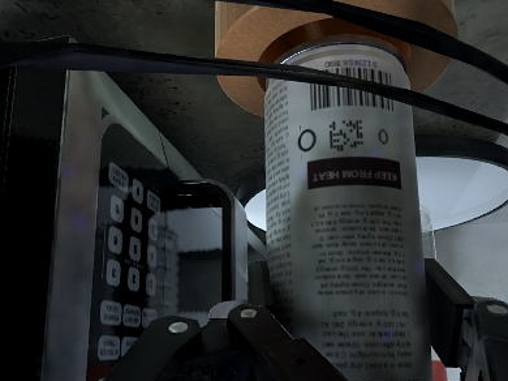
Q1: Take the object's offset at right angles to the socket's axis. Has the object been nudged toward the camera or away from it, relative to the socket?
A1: Away from it
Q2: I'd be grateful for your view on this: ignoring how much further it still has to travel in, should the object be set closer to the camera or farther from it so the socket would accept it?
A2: closer
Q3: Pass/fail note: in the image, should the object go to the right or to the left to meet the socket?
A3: To the left
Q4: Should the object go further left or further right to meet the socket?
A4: left
